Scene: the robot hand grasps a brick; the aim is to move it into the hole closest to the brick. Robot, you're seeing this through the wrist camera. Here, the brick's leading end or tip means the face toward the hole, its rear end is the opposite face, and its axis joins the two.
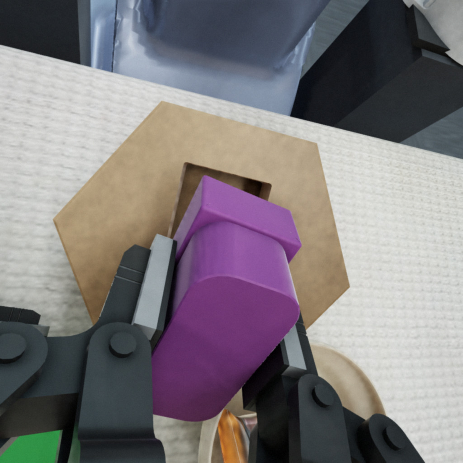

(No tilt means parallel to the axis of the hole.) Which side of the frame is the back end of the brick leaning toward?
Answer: Left
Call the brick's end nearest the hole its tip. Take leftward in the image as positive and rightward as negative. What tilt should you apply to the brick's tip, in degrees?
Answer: 2°
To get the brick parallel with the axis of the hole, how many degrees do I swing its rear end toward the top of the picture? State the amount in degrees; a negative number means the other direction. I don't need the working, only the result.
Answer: +25
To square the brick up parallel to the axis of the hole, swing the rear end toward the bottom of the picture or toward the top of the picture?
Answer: up
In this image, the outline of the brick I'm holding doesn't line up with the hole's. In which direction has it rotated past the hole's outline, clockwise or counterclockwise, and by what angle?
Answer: Clockwise, 10°.
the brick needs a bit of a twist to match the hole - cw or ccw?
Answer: ccw
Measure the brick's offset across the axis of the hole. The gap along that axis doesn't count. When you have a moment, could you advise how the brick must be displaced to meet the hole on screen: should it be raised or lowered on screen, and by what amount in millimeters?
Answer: Lowered, 0.7 mm
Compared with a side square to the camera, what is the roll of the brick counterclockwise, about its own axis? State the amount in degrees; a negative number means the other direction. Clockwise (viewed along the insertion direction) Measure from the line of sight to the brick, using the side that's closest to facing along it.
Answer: -23
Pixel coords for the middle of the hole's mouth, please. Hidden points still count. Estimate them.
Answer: (208, 255)
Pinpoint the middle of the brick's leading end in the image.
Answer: (208, 265)
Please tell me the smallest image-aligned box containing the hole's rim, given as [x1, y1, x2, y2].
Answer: [147, 161, 272, 340]
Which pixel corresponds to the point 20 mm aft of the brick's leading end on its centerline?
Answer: (207, 307)
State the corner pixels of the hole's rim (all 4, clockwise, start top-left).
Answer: (184, 161), (272, 184), (230, 340), (147, 323)
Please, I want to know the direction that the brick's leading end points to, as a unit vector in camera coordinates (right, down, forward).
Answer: [-0.04, -0.57, 0.82]
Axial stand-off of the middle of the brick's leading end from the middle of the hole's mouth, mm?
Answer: Hard to tell when looking along the axis: about 7 to 22 mm. A look from the side would help.
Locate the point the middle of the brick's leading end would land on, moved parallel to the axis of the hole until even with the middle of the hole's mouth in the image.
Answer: (208, 253)
